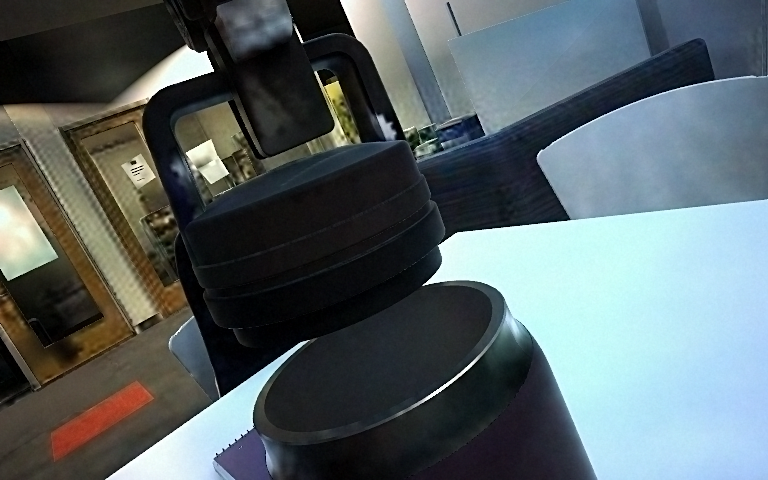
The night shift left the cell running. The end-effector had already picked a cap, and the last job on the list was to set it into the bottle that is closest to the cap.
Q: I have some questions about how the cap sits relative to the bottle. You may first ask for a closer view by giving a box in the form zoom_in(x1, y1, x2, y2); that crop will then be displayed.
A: zoom_in(180, 50, 610, 480)
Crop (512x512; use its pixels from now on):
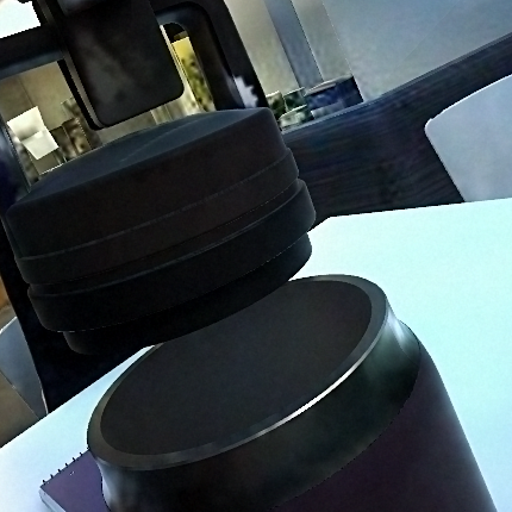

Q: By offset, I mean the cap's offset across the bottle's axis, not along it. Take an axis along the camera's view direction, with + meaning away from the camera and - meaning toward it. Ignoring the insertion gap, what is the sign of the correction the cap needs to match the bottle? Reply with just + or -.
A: -

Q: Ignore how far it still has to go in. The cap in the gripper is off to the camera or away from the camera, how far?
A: Away from the camera, 23 mm.

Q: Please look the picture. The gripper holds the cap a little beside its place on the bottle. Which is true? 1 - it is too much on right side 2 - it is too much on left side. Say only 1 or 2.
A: 2

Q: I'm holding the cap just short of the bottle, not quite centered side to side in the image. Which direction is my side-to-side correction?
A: Rightward.

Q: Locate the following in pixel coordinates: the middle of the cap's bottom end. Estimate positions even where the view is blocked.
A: [190, 287]

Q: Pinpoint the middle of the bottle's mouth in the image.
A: [234, 354]

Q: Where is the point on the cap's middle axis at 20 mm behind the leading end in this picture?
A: [163, 219]

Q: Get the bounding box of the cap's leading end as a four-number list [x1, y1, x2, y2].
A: [68, 235, 312, 354]

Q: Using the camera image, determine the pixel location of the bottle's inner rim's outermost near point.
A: [267, 419]

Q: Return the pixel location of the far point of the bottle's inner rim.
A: [212, 313]

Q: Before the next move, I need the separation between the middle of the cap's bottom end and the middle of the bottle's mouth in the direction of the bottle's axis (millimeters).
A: 13

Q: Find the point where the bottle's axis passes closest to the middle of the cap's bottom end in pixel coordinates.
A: [210, 307]

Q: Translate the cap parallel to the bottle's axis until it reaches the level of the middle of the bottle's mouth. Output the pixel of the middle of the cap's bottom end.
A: [211, 329]
